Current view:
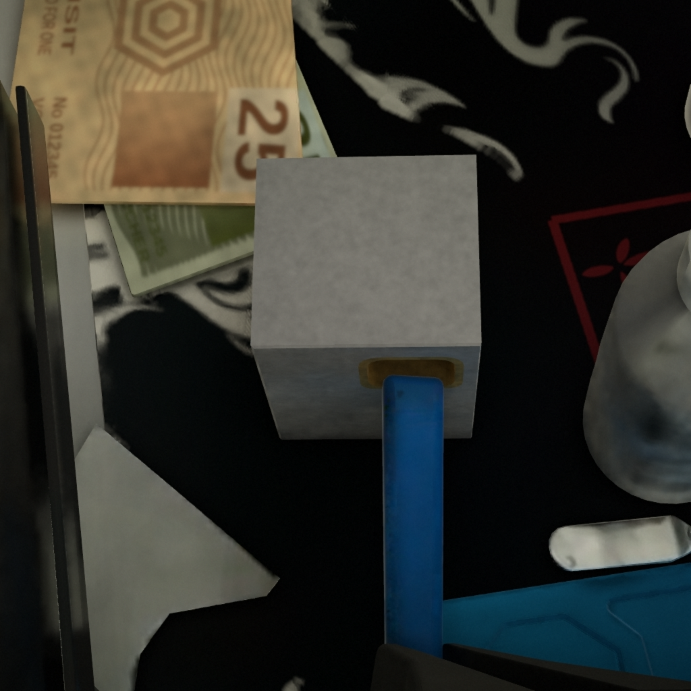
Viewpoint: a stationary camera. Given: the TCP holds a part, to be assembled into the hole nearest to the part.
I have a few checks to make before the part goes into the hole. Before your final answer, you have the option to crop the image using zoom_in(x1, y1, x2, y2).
zoom_in(230, 330, 550, 650)
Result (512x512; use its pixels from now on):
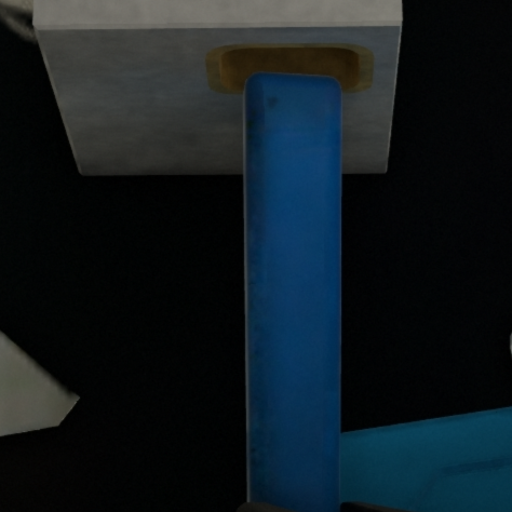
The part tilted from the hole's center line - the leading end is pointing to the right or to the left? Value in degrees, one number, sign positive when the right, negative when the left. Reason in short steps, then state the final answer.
Leading end at (291, 77)
50 mm back along its center line: (292, 449)
If it were straight, that would be at (295, 444)
The difference has a component of 2.9 px to the left
At about 7.74 px/mm, that's 2.9 / 7.74 = 0.4 mm
Its back end leans asin(0.4 / 50) = 0° that way
Final answer: 0
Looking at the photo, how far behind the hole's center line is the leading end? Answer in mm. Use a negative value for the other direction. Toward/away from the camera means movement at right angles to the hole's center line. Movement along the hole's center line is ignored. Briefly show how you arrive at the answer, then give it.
Leading end at (291, 77), hole at (289, 69)
Gap along the axis ≈ 1.1 mm
Pushed straight in, it lands at (291, 69)
Its miss has a component of 0.2 px away from the viewer
Scale that way ≈ 2.48 px/mm
Offset = 0.2 / 2.48 = 0.1 mm
Final answer: +0.1
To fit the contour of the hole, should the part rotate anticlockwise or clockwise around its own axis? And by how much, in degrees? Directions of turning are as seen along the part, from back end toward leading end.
Anticlockwise, 4°
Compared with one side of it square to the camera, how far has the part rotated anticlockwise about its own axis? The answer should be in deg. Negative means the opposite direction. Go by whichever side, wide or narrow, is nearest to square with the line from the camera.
-3
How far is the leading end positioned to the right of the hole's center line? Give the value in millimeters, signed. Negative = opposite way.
+0.2
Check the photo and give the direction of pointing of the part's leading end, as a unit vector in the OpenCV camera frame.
[0.01, -0.96, 0.27]
